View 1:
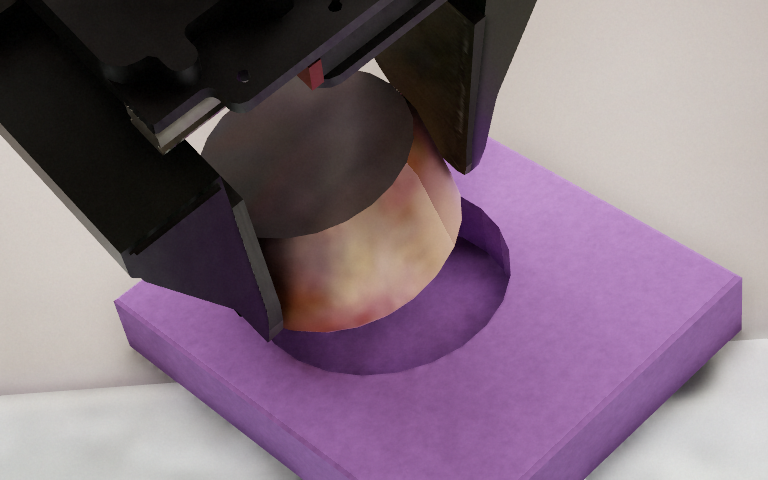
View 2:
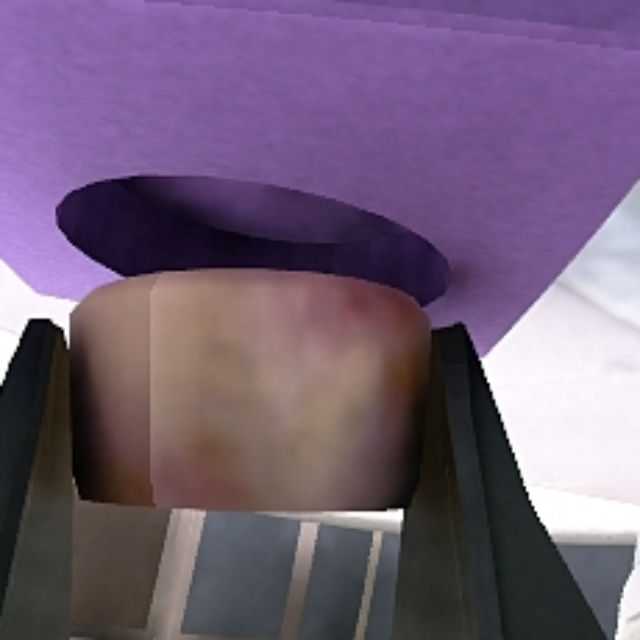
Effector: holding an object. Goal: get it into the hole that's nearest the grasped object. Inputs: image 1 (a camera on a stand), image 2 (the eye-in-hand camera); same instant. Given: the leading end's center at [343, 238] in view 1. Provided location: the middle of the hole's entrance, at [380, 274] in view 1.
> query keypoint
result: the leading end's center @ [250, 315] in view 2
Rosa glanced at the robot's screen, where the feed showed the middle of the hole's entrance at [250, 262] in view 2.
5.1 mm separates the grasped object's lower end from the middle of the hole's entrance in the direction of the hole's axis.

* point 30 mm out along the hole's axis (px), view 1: [360, 177]
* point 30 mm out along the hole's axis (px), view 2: [211, 467]
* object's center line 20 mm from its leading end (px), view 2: [246, 443]
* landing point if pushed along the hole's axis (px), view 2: [256, 284]
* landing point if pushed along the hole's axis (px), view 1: [346, 253]
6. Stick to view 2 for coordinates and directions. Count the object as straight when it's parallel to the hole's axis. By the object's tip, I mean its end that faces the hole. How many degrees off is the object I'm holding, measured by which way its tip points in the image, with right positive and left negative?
-8°
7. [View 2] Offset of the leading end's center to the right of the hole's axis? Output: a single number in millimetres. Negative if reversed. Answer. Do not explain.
+1.4
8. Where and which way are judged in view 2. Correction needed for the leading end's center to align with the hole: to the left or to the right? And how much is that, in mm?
left, 1.4 mm
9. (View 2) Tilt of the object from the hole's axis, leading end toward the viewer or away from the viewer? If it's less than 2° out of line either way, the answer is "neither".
neither
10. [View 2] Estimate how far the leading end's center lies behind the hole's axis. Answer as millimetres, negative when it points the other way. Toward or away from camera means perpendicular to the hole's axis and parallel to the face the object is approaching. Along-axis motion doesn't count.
+10.5
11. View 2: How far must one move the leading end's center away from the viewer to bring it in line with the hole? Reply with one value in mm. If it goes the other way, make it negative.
-10.5
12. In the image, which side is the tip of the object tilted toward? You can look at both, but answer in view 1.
Right
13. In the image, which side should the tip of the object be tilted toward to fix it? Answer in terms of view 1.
Left
